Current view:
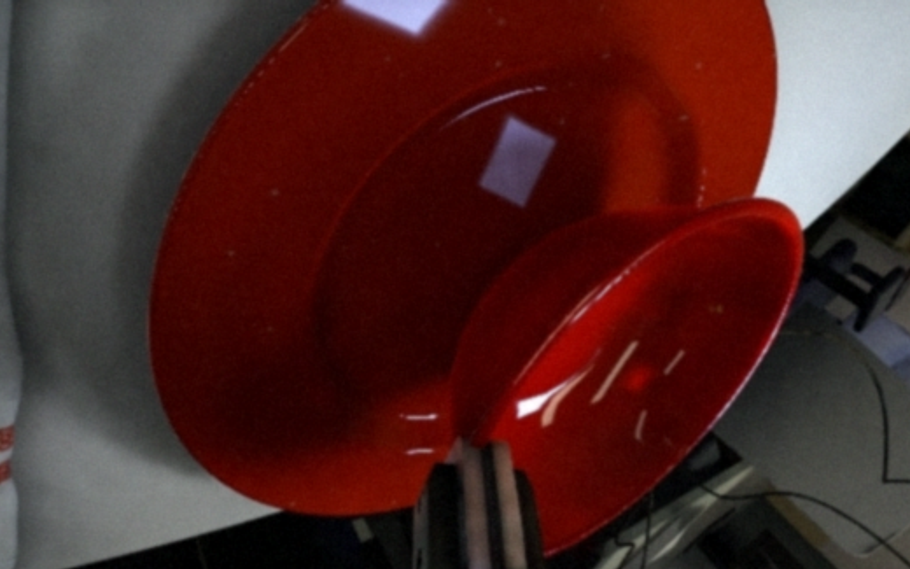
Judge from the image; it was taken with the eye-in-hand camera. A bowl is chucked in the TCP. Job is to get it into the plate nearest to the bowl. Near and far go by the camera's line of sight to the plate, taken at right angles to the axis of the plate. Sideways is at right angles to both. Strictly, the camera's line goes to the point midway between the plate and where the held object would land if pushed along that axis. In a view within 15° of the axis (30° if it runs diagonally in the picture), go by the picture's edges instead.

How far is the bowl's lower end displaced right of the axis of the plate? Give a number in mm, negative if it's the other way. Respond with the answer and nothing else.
0.9
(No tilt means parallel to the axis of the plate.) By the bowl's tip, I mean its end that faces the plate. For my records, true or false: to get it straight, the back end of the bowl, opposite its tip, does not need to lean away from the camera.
False
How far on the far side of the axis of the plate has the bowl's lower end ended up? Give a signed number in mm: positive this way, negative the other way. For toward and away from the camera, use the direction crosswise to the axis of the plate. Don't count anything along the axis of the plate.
9.9
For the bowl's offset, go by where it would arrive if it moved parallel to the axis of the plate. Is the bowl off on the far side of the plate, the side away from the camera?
Yes
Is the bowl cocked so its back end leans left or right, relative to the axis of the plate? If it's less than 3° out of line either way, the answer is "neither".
Right
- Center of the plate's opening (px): [540, 312]
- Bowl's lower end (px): [557, 326]
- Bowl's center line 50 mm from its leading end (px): [639, 402]
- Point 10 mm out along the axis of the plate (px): [554, 327]
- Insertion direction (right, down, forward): [-0.58, -0.66, 0.47]
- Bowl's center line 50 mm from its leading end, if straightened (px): [634, 411]
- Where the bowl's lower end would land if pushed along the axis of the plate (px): [550, 319]
